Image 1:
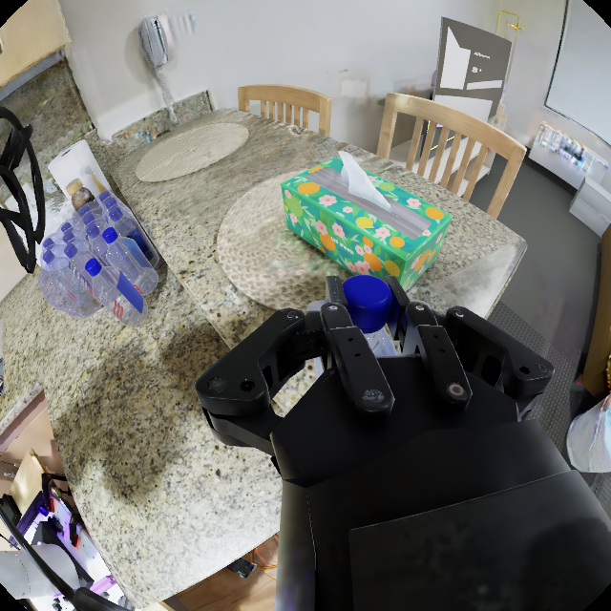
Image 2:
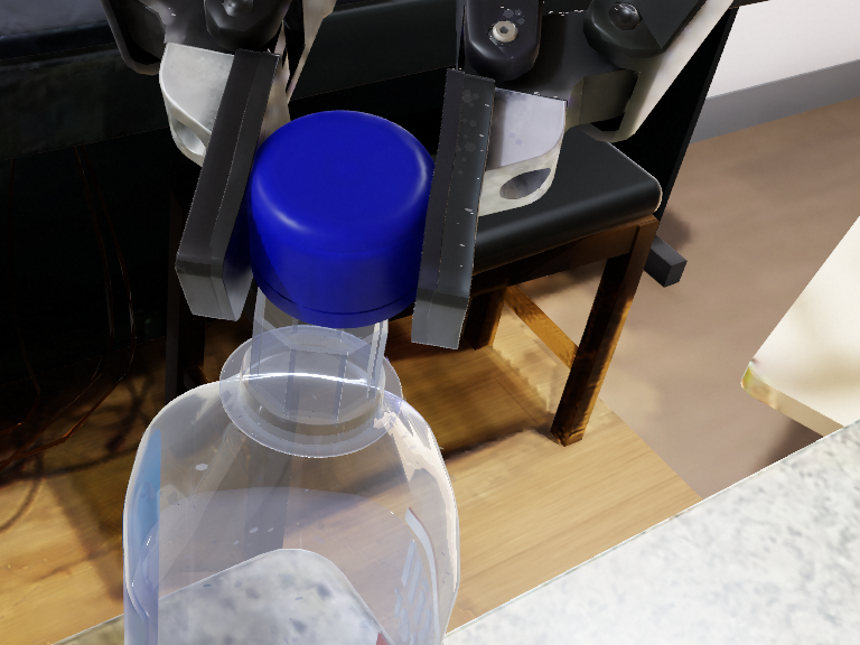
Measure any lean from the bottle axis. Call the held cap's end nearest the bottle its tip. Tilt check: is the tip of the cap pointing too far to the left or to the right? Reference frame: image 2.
right
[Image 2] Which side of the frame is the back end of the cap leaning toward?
Left
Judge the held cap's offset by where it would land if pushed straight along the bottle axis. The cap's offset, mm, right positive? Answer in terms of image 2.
2 mm
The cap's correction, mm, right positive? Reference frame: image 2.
-2 mm
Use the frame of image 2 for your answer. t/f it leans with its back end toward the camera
true
